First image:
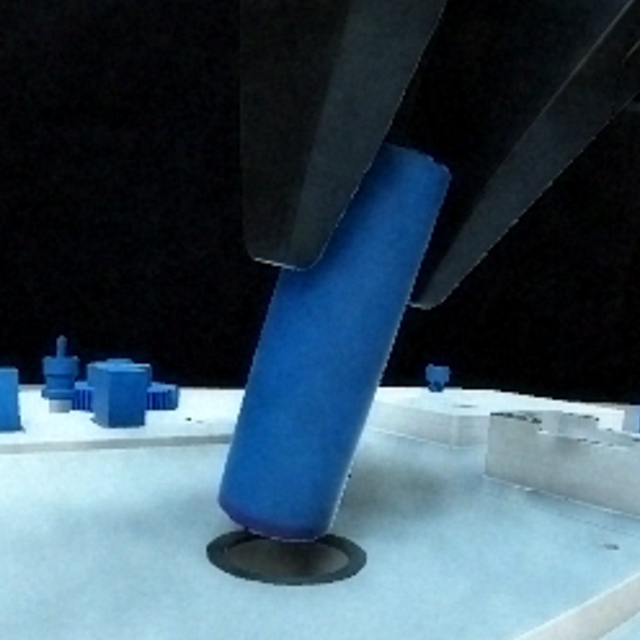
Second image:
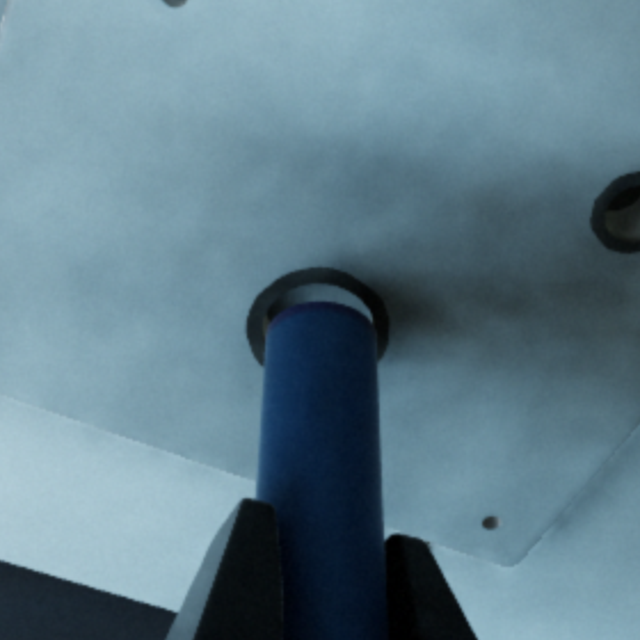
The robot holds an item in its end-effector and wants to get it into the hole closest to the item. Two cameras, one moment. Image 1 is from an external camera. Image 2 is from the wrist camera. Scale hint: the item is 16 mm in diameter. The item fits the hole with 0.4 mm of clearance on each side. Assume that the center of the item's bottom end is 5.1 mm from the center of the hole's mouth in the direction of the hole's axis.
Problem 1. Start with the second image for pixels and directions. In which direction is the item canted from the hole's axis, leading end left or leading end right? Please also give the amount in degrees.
0°

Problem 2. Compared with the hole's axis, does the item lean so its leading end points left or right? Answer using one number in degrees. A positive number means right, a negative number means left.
0

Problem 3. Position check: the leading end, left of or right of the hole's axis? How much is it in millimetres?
0 mm

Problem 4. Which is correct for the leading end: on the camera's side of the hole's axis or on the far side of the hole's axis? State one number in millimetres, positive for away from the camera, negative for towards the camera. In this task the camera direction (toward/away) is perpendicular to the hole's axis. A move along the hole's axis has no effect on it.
-3

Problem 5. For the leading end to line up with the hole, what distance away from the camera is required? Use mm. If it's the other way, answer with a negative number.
3

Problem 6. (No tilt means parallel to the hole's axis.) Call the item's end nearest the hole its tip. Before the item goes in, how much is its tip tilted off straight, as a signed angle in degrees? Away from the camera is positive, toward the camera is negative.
-16°

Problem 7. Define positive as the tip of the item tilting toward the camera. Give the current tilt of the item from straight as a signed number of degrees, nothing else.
16
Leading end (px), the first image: (273, 512)
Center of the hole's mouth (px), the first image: (287, 552)
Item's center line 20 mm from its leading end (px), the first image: (315, 373)
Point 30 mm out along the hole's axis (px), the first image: (300, 327)
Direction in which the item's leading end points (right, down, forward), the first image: [-0.32, 0.92, 0.24]
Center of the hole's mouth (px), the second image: (318, 332)
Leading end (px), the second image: (321, 335)
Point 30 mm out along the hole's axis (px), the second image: (316, 467)
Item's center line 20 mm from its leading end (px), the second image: (319, 452)
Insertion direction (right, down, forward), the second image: [-0.02, -0.55, 0.84]
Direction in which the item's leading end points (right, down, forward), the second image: [0.00, -0.75, 0.66]
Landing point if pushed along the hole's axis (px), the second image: (321, 316)
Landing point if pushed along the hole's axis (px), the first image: (272, 547)
